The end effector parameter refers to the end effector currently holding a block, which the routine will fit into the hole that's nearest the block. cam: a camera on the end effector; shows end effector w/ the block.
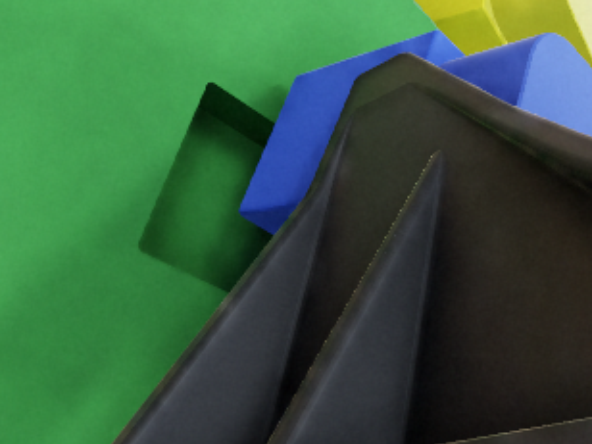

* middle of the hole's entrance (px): (317, 240)
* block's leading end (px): (380, 217)
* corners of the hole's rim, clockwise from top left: (209, 79), (442, 234), (411, 379), (135, 249)
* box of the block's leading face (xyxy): [236, 73, 484, 342]
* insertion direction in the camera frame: [-0.76, 0.21, 0.61]
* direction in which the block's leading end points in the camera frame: [-0.76, 0.14, 0.63]
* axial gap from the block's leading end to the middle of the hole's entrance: 2.4 mm
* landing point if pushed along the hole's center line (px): (373, 219)

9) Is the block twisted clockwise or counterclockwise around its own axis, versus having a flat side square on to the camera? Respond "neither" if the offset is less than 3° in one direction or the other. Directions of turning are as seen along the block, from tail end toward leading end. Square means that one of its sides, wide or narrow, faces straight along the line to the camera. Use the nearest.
clockwise

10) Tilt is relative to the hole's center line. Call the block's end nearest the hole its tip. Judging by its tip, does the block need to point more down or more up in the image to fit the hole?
down

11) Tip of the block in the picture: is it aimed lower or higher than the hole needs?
higher

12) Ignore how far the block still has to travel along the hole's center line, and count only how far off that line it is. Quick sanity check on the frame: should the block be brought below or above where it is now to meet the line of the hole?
Below

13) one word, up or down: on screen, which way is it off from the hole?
up

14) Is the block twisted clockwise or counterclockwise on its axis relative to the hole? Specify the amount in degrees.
clockwise, 1.0°

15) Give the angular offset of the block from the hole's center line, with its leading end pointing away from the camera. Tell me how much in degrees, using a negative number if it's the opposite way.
1.0

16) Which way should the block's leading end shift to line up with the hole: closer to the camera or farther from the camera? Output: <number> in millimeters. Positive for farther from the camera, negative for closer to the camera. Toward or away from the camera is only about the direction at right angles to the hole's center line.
-16.1

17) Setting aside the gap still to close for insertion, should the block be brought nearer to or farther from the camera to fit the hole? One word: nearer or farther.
nearer
